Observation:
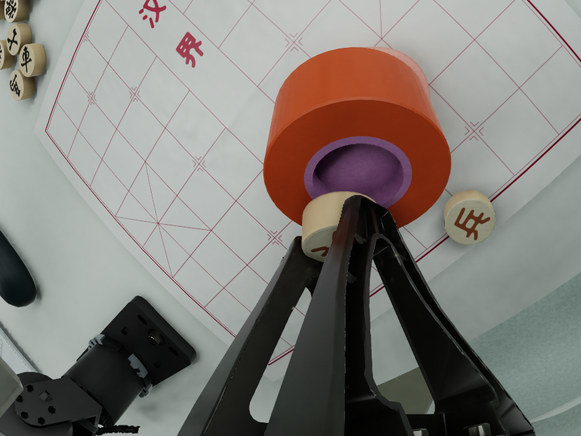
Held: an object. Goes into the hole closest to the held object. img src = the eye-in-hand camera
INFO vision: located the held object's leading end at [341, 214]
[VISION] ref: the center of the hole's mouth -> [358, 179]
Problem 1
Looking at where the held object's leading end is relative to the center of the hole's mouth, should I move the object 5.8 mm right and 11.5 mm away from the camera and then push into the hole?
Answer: Not yet. That move goes the wrong way. Swing the object's rear end 6 degrees toward the camera, pivoting on its leading end. Move the object 5.8 mm right and 11.5 mm toward the camera. Then push it straight in.
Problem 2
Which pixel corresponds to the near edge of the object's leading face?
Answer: [339, 189]
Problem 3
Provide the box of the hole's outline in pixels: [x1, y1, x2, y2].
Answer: [312, 143, 403, 210]
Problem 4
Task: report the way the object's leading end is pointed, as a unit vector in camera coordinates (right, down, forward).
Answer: [-0.05, -0.73, 0.68]
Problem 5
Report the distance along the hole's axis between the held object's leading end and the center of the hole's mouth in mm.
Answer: 3.2 mm
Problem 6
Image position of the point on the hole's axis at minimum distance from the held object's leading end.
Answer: [359, 187]
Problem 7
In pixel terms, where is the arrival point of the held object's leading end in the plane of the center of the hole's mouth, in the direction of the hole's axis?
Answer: [341, 206]
